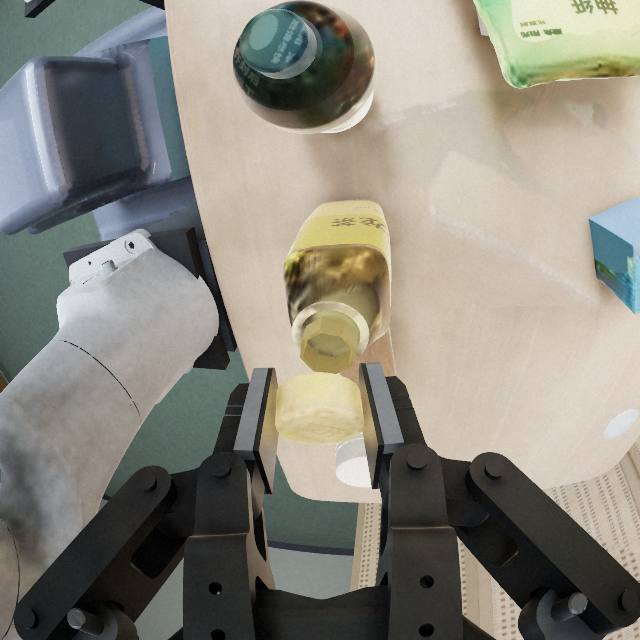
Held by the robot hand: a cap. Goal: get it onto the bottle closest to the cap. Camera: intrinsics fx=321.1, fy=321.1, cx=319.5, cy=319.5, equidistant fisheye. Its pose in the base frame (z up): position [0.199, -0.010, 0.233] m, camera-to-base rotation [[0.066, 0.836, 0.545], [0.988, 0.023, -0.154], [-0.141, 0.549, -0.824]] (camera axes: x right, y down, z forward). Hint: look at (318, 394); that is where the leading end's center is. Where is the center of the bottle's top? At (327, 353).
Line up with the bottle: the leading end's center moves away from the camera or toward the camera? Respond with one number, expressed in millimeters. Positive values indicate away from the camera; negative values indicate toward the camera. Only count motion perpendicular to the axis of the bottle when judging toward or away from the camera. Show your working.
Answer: Leading end at (318, 394), bottle at (327, 353)
Gap along the axis ≈ 26.9 mm
Pushed straight on, it lands at (327, 347)
Its miss has a component of 5.9 px toward the camera
Scale that way ≈ 1.82 px/mm
Offset = 5.9 / 1.82 = 3.2 mm
Answer: 3.2
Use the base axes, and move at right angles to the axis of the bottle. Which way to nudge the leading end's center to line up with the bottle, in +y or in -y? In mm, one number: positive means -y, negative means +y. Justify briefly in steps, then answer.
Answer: Move right ≈ 0.4 mm, along [0.20, 0.98, 0.00]
Move away from the camera ≈ 3.3 mm, along [0.98, -0.20, 0.00]
y: 0.4 × 0.98 + 3.3 × -0.2 = -0.3 mm
Answer: 0.3
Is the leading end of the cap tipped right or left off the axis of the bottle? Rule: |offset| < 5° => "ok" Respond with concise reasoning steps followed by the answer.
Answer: Leading end at (318, 394)
10 mm back along its center line: (318, 419)
If it were straight, that would be at (313, 415)
The difference has a component of 5.3 px right
At about 2.98 px/mm, that's 5.3 / 2.98 = 1.8 mm
Its back end leans asin(1.8 / 10) = 10° that way, so its leading end points left
Answer: Left
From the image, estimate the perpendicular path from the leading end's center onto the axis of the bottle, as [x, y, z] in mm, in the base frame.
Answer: [3.3, -0.2, 0.0]
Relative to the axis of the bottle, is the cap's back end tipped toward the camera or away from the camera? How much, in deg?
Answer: Away, 11°
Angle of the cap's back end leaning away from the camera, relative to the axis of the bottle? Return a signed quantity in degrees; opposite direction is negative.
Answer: 11
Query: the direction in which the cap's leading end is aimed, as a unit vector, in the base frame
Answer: [-0.21, -0.14, -0.97]
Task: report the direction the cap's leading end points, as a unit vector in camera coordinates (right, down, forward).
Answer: [-0.01, -0.71, 0.70]
